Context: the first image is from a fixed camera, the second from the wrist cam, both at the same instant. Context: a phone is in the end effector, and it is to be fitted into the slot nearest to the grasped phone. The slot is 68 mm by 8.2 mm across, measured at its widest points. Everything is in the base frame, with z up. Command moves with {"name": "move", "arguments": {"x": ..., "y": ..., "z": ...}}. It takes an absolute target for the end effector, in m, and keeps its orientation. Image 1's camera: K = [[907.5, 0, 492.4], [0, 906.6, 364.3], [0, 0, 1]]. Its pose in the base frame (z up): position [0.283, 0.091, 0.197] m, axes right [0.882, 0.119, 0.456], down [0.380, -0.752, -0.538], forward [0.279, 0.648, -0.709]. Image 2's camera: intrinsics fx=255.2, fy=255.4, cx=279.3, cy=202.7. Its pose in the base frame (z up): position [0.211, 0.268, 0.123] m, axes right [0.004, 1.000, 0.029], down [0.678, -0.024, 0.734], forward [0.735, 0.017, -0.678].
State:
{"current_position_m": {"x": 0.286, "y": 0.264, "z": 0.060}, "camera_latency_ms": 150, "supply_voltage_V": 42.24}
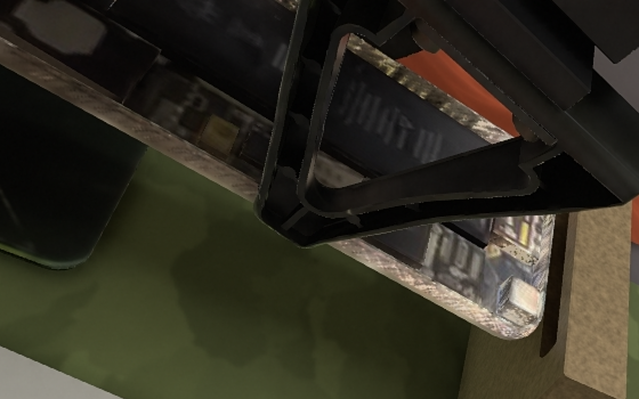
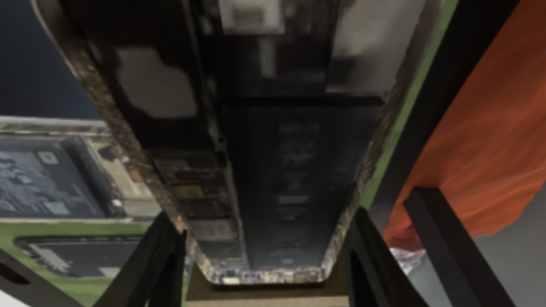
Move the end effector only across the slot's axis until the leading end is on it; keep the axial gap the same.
{"name": "move", "arguments": {"x": 0.286, "y": 0.264, "z": 0.062}}
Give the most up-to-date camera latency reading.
150 ms
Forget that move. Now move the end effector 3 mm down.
{"name": "move", "arguments": {"x": 0.286, "y": 0.264, "z": 0.057}}
